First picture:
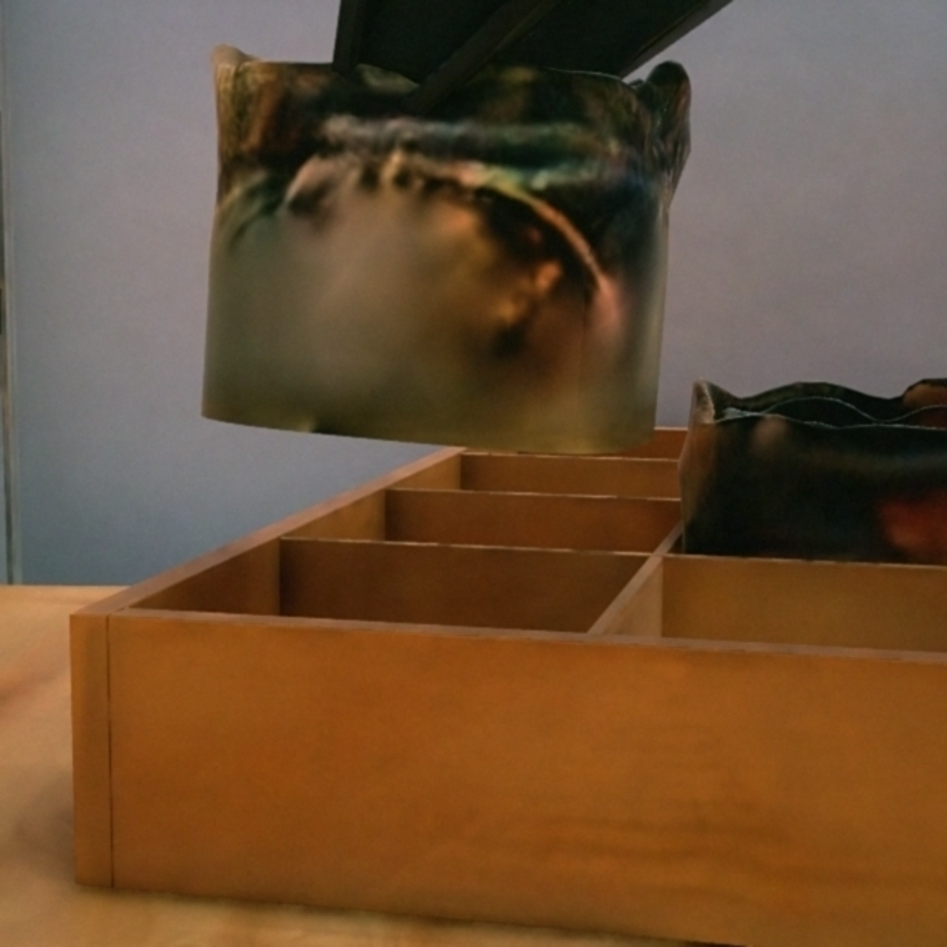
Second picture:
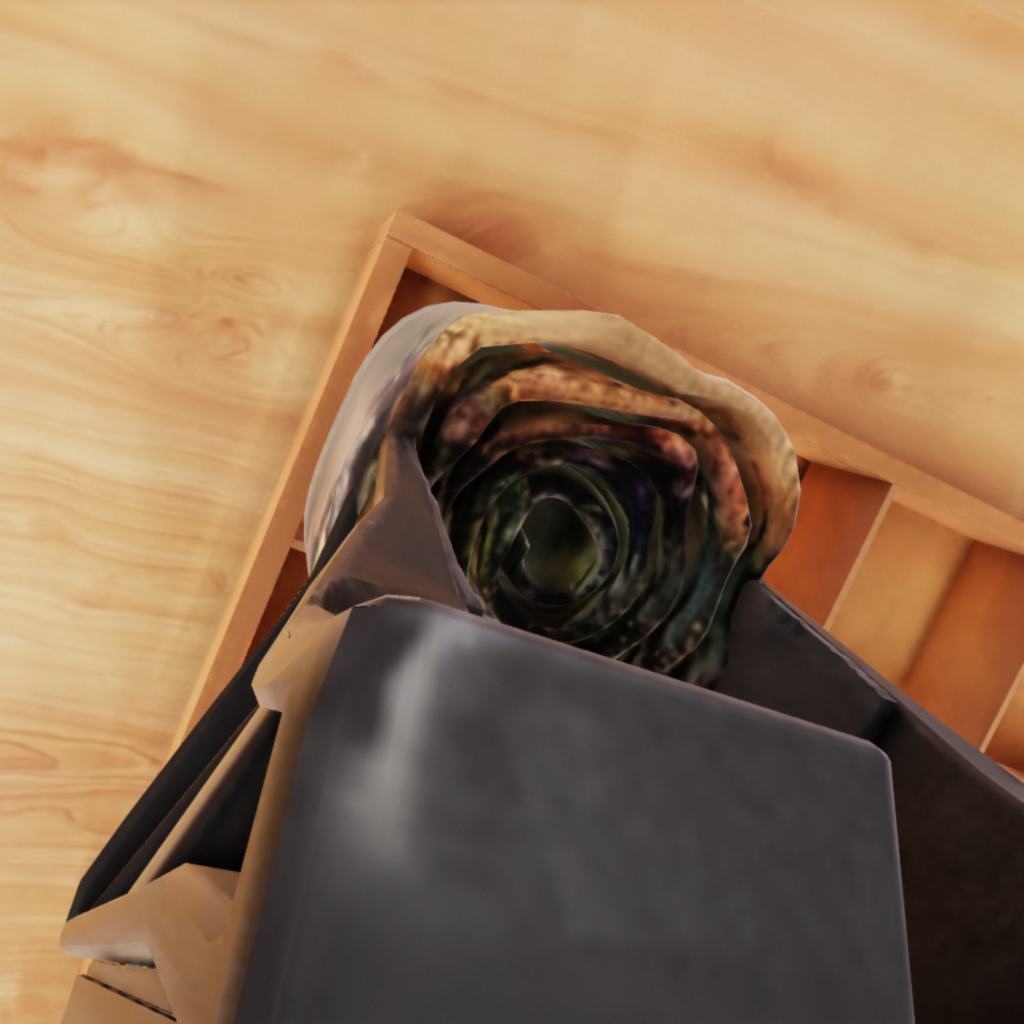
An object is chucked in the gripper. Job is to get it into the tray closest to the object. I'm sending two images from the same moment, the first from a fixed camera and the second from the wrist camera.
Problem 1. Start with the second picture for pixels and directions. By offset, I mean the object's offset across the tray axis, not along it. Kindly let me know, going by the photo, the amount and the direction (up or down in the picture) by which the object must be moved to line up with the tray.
Up, 3.5 mm

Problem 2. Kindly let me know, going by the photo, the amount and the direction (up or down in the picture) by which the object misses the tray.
Down, 3.5 mm

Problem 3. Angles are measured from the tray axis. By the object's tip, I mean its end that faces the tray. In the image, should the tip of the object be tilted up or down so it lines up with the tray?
down
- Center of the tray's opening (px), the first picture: [409, 580]
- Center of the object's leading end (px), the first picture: [435, 427]
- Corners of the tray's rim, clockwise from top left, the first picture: [121, 611], [278, 538], [651, 554], [583, 637]
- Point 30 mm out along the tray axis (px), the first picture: [409, 423]
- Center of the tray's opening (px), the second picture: [492, 454]
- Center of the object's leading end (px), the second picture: [489, 489]
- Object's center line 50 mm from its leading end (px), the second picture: [552, 556]
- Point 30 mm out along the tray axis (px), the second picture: [521, 473]
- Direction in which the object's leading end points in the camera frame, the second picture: [-0.26, -0.27, 0.93]
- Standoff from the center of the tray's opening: 30.0 mm
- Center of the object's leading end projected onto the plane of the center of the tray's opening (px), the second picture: [464, 468]
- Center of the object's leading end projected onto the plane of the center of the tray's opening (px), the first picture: [435, 587]
